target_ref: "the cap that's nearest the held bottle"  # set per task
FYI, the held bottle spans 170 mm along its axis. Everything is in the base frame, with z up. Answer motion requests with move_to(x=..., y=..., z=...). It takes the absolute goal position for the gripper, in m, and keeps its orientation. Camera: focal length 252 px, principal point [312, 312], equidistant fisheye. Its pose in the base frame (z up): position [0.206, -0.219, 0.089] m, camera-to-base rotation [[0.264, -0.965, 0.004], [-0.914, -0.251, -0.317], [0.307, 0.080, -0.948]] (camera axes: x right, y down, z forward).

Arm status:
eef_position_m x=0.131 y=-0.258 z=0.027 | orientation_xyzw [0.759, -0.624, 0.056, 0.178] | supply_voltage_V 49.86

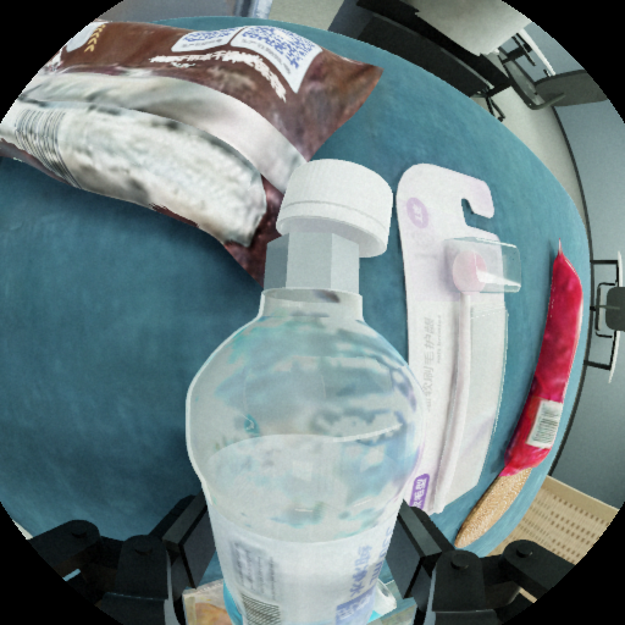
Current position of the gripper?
x=0.131 y=-0.258 z=0.027

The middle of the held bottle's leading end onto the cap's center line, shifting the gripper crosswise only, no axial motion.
move_to(x=0.131, y=-0.262, z=0.028)
